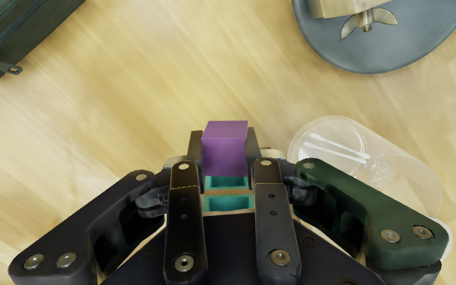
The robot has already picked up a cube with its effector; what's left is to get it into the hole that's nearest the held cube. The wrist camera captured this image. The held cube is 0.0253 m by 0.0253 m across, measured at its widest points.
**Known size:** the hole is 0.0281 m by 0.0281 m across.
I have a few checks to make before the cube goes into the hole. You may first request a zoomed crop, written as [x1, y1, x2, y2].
[130, 70, 310, 250]
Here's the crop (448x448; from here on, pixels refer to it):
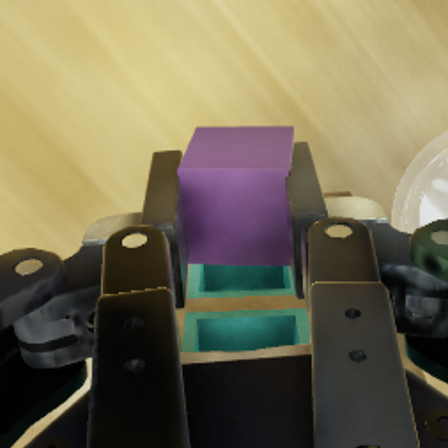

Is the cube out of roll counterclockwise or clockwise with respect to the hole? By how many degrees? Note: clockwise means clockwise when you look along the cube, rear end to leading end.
7.5° clockwise

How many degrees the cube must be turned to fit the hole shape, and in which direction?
7.5° counterclockwise

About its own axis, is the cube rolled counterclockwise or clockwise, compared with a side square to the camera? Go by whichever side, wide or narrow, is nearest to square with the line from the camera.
clockwise

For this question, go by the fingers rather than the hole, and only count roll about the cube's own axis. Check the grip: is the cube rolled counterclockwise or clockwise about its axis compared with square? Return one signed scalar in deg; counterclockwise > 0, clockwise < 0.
-8.7

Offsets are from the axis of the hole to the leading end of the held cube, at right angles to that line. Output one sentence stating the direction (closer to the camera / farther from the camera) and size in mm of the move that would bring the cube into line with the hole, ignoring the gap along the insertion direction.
Move it 4.5 mm closer to the camera.

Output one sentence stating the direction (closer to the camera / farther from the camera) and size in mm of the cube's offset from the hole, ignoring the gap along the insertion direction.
The cube is 4.5 mm farther from the camera.
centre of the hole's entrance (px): (247, 347)
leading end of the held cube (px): (244, 237)
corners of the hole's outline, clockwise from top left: (196, 318), (295, 315), (305, 380), (191, 384)
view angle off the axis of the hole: 53.3°
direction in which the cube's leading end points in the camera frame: [0.05, 0.89, 0.45]
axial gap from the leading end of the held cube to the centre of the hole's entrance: 0.0304 m
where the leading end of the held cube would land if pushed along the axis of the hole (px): (247, 337)
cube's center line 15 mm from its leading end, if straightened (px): (242, 183)
